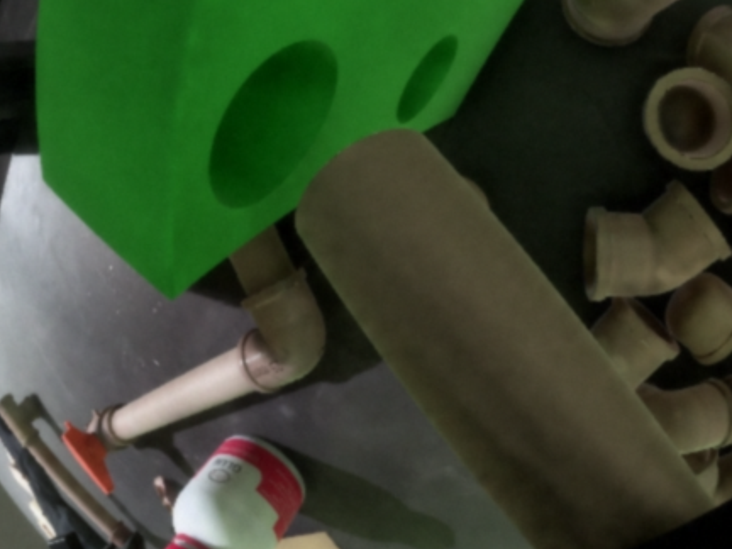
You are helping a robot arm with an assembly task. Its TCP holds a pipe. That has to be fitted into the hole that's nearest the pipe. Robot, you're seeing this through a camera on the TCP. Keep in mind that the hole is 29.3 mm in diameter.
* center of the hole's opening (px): [278, 126]
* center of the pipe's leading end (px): [364, 189]
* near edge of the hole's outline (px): [232, 98]
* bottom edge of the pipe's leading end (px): [310, 241]
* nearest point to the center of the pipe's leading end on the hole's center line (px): [357, 173]
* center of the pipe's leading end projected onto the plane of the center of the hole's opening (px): [293, 145]

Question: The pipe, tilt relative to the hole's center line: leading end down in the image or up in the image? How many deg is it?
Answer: up, 17 degrees

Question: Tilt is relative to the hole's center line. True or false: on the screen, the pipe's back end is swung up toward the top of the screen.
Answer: False

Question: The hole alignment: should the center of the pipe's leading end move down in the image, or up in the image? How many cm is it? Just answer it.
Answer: up, 0.14 cm

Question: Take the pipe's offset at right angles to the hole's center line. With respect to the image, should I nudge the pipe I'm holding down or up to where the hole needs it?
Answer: up

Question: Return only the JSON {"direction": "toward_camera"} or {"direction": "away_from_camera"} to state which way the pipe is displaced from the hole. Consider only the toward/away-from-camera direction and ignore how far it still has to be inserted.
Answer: {"direction": "away_from_camera"}

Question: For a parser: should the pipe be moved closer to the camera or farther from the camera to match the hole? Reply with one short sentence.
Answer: It should be moved closer to the camera.

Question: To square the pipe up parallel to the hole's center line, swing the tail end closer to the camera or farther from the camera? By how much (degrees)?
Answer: farther, 16 degrees
